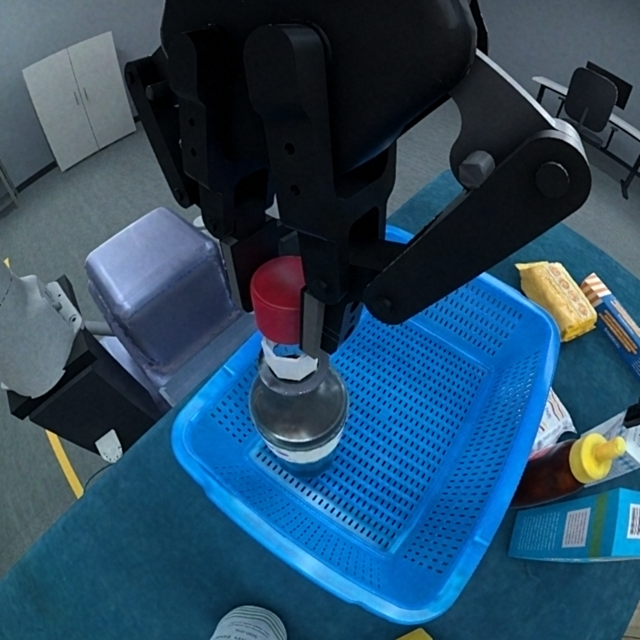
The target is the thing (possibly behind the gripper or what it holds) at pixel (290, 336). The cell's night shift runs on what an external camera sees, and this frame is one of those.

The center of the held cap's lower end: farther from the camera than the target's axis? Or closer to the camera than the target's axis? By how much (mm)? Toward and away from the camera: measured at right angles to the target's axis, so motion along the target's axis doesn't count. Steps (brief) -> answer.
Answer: Lower end at (290, 315), target at (290, 336)
Gap along the axis ≈ 3.5 mm
Pushed straight on, it lands at (291, 320)
Its miss has a component of 16.0 px farther from the camera
Scale that way ≈ 2.0 px/mm
Offset = 16.0 / 2.0 = 8.0 mm
=> Farther, 8.0 mm

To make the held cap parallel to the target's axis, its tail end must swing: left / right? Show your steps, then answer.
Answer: Lower end at (290, 315)
20 mm back along its center line: (289, 281)
If it were straight, that would be at (287, 284)
The difference has a component of 2.5 px right
At about 2.72 px/mm, that's 2.5 / 2.72 = 0.9 mm
Its tail end leans asin(0.9 / 20) = 3° that way, so its lower end points left
=> Left

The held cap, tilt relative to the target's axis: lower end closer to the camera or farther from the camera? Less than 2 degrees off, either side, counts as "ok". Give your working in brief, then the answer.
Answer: If it were straight, the held cap would be seen about 36° from end-on
It's seen about 39° from end-on
Its tail end leans 39 - 36 = 3° farther from the camera, so its lower end points closer to the camera
=> Closer
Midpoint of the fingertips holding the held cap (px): (288, 307)
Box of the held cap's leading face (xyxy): [255, 289, 326, 345]
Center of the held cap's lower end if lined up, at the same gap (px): (289, 332)
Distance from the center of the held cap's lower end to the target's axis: 8.1 mm
